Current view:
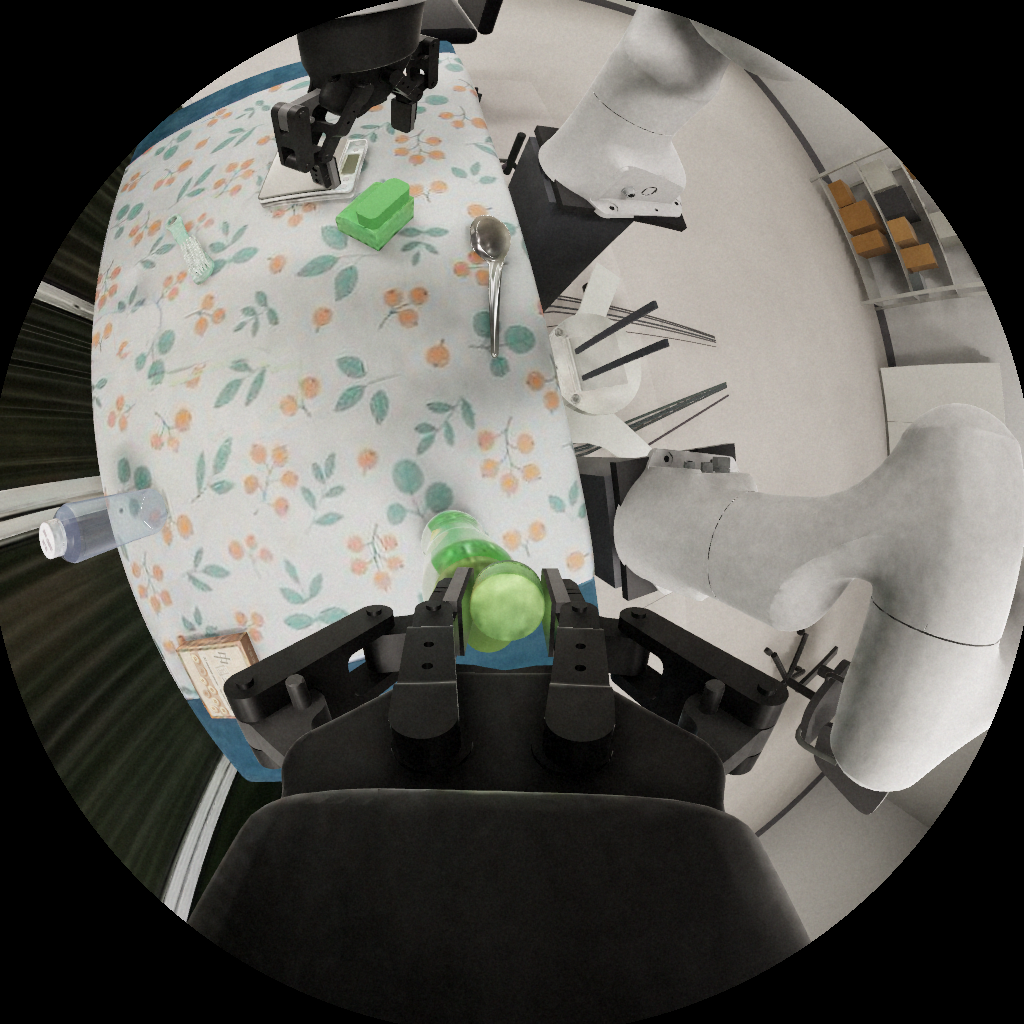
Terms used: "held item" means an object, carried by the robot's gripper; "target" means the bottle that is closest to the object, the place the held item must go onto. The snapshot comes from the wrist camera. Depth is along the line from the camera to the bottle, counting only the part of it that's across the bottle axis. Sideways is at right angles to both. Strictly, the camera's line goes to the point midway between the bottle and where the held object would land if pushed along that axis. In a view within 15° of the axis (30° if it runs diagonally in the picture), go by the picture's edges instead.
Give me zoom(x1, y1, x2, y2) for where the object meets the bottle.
zoom(390, 480, 620, 710)
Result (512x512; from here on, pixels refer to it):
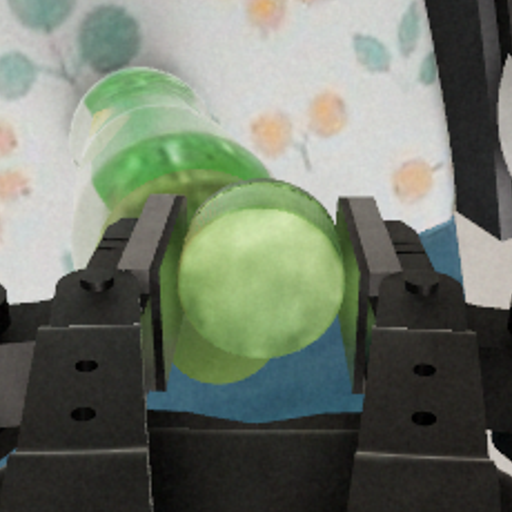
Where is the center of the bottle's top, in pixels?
(223, 333)
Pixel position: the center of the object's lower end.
(262, 252)
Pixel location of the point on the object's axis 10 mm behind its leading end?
(261, 272)
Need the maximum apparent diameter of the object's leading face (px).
156
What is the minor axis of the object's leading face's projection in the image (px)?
143
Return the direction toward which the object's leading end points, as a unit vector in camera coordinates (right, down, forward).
[0.01, -0.15, 0.99]
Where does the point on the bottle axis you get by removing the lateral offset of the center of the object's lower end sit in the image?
(233, 355)
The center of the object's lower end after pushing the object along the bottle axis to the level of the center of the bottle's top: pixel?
(251, 235)
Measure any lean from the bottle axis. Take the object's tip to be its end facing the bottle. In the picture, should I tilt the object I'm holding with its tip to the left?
Yes
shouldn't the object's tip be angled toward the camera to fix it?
yes
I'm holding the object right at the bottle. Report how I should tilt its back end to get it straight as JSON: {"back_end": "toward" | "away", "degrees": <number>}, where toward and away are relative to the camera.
{"back_end": "away", "degrees": 6}
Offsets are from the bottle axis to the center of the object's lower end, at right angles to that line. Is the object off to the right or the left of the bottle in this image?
The right
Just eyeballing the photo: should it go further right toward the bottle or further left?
It should go further left.
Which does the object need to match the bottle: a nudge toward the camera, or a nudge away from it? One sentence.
It needs a nudge away from the camera.
